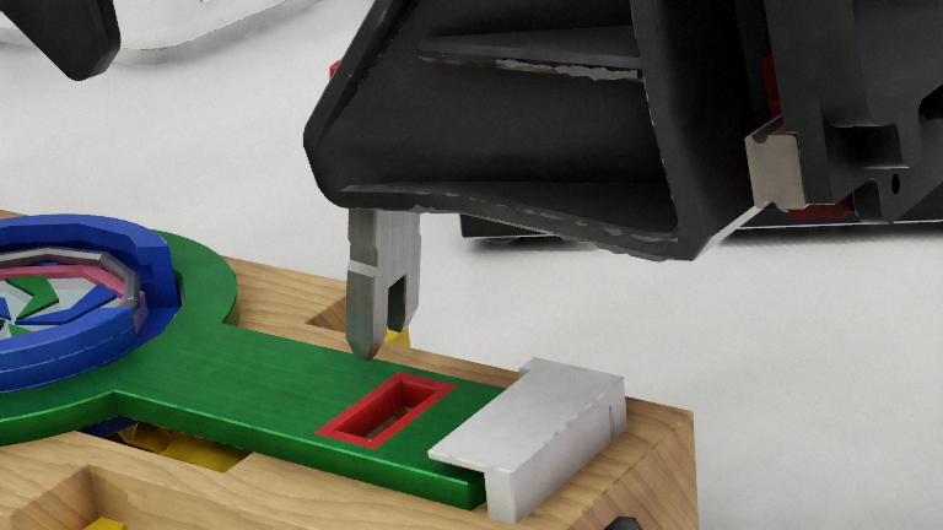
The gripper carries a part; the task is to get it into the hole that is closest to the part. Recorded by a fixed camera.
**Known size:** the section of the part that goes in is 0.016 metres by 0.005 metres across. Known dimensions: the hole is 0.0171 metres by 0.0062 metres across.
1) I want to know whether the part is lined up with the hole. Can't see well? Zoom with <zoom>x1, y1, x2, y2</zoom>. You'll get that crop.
<zoom>150, 120, 560, 530</zoom>
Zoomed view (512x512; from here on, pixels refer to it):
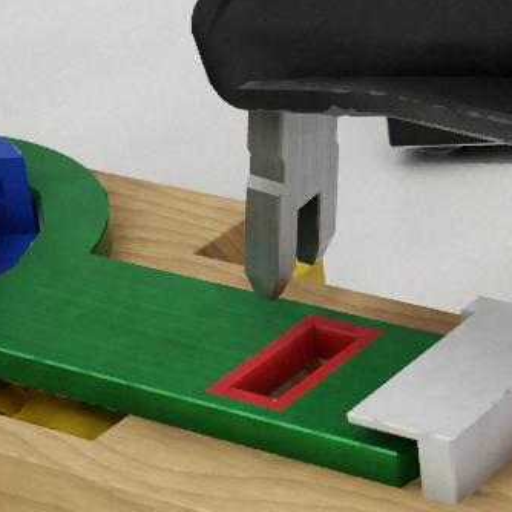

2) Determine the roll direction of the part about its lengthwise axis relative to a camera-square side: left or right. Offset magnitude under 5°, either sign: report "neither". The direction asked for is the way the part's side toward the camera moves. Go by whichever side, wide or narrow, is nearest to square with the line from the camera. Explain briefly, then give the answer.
Across its lower end, its midline runs from [278, 275] to [301, 281]
Square to the camera, that would run from [277, 278] to [302, 278]
So it's rolled about 28° left
Answer: Left

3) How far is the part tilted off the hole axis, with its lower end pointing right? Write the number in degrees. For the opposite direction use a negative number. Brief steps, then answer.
Lower end at [289, 278]
20 mm back along its center line: [294, 143]
If it were straight, that would be at [273, 138]
The difference has a component of 20.0 px right
At about 7.84 px/mm, that's 20.0 / 7.84 = 2.6 mm
Its top leans asin(2.6 / 20) = 7° that way, so its lower end points left
Answer: -7

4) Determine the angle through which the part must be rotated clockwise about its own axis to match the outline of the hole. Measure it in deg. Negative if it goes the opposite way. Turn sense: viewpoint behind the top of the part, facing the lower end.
7

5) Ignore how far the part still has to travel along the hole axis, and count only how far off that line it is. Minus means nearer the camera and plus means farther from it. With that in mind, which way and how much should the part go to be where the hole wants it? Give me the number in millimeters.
-11.7 mm

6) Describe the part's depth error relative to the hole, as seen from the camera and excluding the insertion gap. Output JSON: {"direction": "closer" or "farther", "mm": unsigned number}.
{"direction": "farther", "mm": 11.7}

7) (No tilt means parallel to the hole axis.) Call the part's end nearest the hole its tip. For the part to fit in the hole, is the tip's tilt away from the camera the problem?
Yes

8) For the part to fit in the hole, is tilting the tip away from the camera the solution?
No
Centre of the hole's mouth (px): [296, 360]
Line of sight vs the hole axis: 62°
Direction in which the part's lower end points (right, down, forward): [-0.05, 0.88, 0.48]
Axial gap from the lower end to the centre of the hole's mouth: 6.1 mm
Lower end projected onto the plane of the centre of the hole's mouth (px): [294, 319]
